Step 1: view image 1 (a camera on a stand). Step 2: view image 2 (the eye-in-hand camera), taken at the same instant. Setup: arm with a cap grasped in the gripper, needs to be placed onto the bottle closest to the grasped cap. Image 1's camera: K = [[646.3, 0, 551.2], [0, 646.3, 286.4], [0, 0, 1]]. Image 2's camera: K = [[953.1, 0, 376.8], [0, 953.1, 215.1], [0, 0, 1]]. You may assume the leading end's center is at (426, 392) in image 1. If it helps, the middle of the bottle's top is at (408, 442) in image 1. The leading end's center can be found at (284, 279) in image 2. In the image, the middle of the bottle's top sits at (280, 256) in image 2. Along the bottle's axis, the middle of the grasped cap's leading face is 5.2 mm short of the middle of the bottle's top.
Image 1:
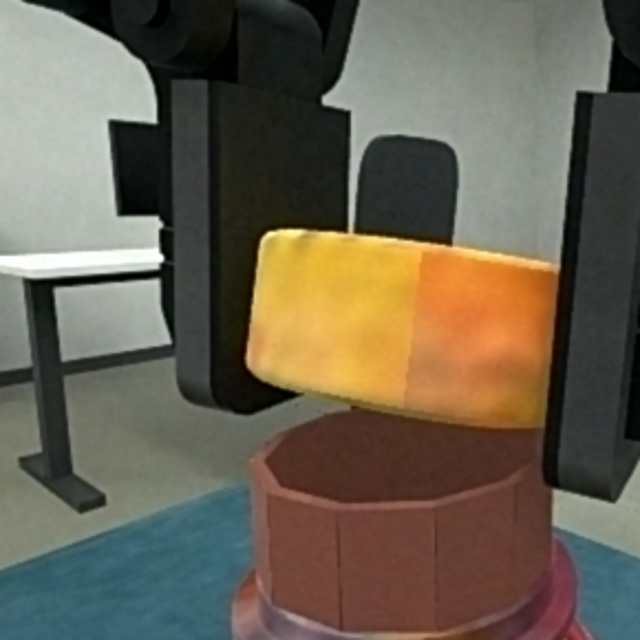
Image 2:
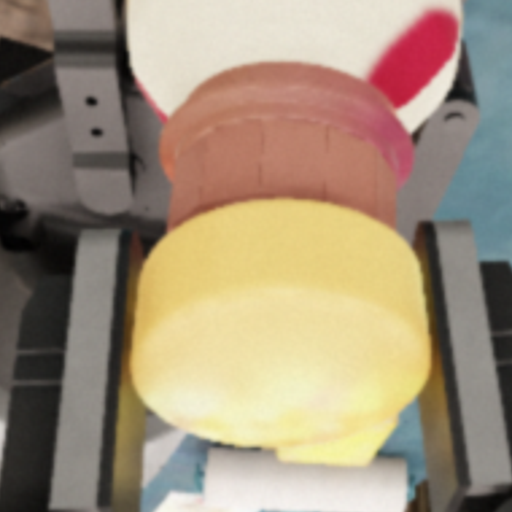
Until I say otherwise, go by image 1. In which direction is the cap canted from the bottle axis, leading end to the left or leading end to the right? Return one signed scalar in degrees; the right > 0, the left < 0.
-9
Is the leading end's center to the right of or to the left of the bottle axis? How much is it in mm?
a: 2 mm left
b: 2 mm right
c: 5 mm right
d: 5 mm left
b
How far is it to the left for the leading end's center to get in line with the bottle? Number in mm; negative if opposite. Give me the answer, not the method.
2
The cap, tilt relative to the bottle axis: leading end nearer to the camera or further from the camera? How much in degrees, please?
nearer, 5°
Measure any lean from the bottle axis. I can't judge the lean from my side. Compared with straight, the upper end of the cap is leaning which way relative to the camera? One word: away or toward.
away
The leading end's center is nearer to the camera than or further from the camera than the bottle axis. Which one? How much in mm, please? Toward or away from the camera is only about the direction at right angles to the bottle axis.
further, 2 mm
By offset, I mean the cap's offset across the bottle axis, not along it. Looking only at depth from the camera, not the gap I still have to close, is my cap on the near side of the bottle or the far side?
It's on the far side.
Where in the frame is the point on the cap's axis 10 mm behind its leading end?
(437, 307)
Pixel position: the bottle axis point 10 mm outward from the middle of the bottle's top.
(405, 356)
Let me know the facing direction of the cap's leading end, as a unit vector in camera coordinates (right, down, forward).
[-0.13, 0.99, 0.00]
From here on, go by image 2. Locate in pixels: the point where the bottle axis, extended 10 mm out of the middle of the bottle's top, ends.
(275, 319)
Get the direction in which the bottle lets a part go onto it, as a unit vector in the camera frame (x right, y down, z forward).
[0.01, -0.86, 0.51]
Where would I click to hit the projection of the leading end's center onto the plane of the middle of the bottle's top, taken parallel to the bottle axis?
(286, 246)
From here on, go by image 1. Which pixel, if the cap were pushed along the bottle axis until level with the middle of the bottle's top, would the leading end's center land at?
(428, 434)
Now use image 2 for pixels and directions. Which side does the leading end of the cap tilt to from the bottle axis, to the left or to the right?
left
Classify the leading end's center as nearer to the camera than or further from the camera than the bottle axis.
nearer
